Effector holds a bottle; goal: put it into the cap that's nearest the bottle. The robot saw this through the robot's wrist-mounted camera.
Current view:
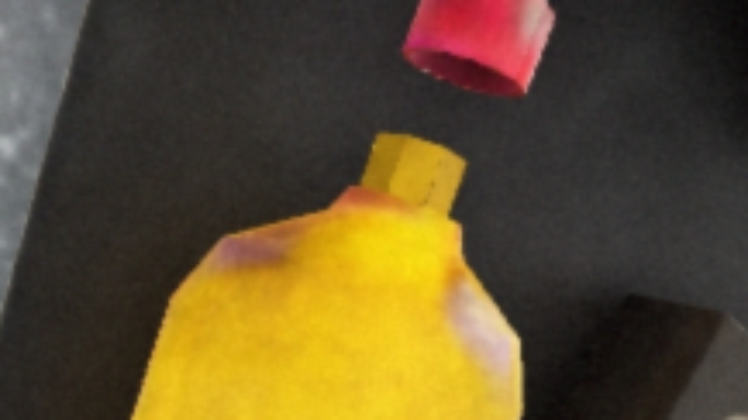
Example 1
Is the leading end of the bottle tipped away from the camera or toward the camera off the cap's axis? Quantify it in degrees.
7° away
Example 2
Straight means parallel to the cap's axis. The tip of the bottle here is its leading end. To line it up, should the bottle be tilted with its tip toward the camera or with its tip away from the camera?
Tilt it 7° with its tip toward the camera.
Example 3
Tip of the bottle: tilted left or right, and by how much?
Left by 3°
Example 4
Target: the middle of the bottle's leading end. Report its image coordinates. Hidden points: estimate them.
[419, 151]
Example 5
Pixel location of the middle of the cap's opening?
[463, 71]
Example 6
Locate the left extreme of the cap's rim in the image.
[411, 53]
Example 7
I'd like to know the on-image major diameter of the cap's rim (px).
111
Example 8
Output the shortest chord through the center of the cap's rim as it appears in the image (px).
27
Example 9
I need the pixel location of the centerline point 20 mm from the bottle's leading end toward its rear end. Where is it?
[377, 271]
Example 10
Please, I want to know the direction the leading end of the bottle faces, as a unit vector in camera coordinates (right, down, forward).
[0.33, -0.94, -0.03]
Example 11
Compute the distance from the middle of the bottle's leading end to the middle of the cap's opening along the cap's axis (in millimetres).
13.1
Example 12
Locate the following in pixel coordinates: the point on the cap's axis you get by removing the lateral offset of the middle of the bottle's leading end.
[429, 153]
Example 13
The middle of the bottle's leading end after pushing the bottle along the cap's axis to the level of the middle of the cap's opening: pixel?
[452, 71]
